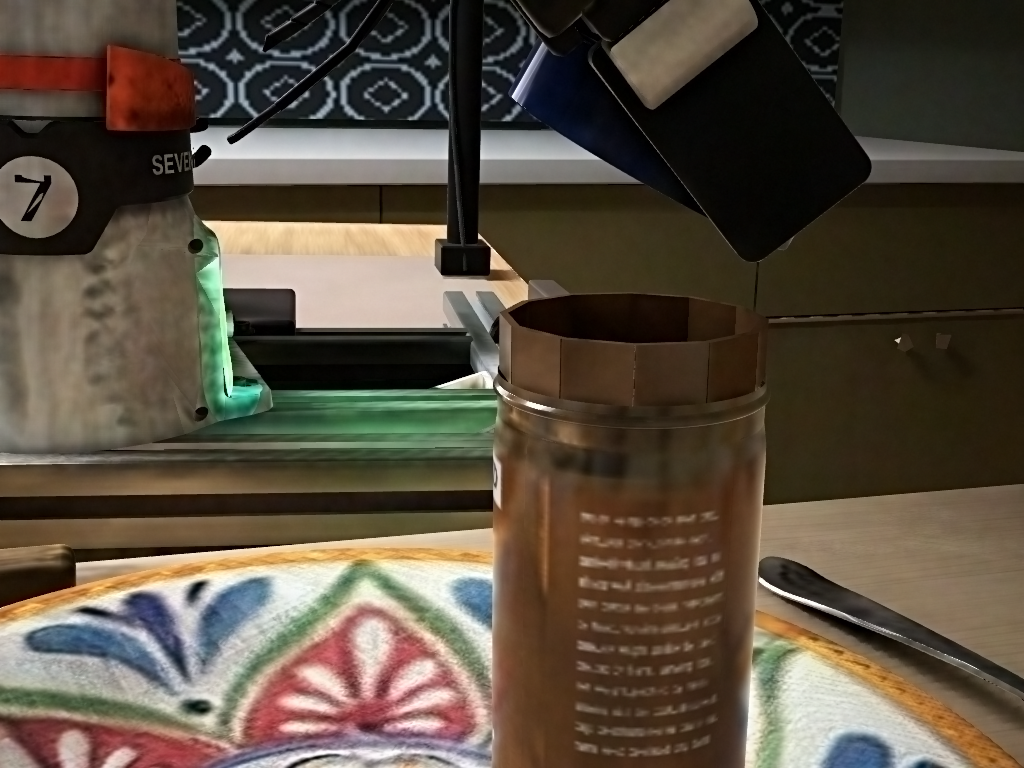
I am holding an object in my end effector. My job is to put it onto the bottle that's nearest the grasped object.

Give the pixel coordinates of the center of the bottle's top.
(633, 314)
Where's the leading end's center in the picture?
(647, 170)
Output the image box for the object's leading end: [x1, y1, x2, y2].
[507, 93, 785, 250]
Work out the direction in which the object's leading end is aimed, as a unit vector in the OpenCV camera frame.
[-0.47, 0.84, 0.28]
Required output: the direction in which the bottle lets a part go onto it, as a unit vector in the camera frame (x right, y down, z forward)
[-0.02, 0.97, 0.25]
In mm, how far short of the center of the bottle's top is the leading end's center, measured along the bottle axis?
24 mm
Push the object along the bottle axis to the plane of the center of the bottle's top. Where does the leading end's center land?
(639, 317)
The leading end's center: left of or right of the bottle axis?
right
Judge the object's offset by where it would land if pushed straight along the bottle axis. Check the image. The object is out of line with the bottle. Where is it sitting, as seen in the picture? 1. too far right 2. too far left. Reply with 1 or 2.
1
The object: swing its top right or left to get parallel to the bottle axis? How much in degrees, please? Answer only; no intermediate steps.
left, 27 deg
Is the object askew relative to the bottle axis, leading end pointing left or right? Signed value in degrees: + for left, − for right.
+27
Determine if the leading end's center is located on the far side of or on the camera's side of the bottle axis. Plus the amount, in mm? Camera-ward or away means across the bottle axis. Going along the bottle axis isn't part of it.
camera's side, 2 mm
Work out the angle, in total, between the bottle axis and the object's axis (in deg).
27 deg
